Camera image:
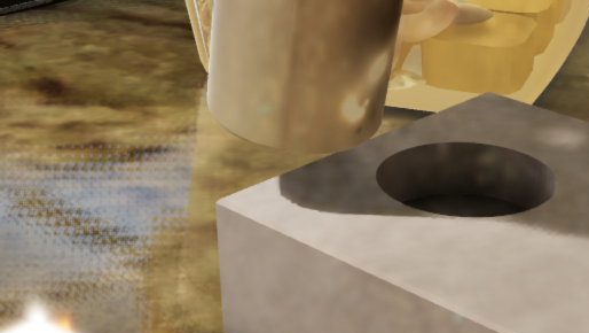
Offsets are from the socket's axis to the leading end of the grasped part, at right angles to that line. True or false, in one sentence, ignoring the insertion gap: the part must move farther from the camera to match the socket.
True, it must move farther from the camera.
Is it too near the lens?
Yes
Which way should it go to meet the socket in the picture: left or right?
Right
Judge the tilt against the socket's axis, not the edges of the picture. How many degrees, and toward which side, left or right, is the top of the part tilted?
8 degrees, right
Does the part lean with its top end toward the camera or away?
toward
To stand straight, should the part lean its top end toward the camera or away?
away
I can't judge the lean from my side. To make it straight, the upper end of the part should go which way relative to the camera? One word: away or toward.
away
